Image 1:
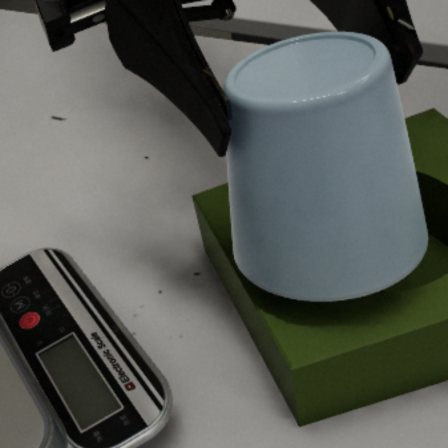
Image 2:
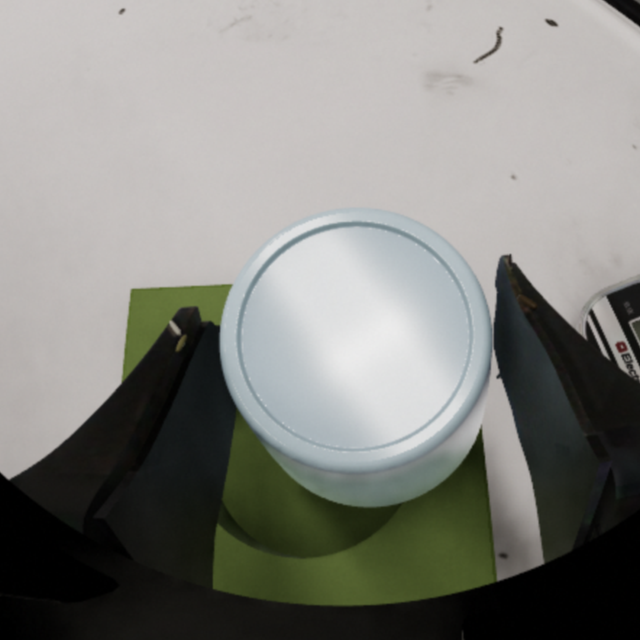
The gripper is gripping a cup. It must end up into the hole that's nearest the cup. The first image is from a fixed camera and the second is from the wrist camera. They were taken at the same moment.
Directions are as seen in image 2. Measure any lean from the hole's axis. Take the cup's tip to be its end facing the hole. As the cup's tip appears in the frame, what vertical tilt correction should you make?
Tip tilted down
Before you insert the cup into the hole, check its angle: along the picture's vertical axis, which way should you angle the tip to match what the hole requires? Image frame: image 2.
Down
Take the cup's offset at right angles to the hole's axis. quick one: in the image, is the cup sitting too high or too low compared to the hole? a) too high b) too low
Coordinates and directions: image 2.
a
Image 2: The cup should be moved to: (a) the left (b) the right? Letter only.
a
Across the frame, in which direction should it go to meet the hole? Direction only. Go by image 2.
left
